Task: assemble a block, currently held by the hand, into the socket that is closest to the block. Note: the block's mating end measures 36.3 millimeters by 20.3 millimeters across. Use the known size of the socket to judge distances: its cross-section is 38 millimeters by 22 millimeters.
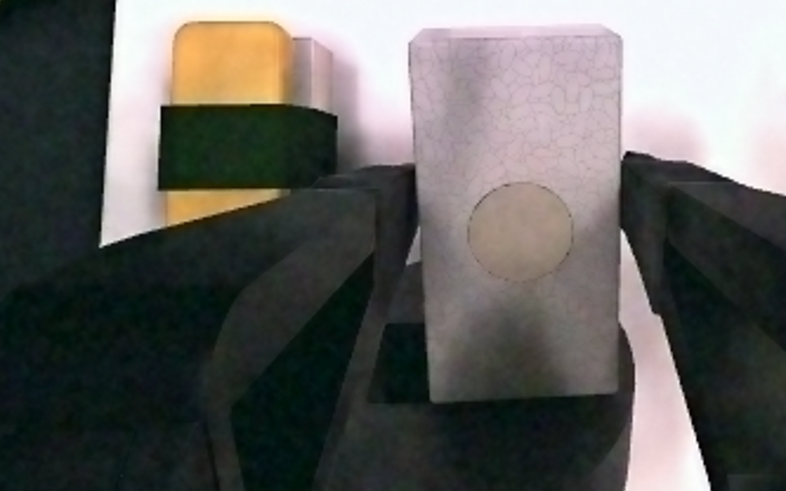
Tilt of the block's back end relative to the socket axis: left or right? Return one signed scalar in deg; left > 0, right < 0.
-1
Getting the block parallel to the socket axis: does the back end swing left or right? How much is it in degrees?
left, 1 degree
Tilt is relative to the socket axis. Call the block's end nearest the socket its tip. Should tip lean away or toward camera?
away
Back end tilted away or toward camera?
away
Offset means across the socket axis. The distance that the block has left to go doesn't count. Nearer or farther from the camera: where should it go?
farther
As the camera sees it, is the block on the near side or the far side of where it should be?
the near side
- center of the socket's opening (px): [464, 358]
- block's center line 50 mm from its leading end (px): [516, 134]
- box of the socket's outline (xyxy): [365, 319, 554, 403]
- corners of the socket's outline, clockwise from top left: [385, 323], [550, 319], [554, 398], [365, 403]
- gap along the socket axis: 2.9 mm
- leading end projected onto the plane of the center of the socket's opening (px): [523, 378]
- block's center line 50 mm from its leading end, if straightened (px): [517, 159]
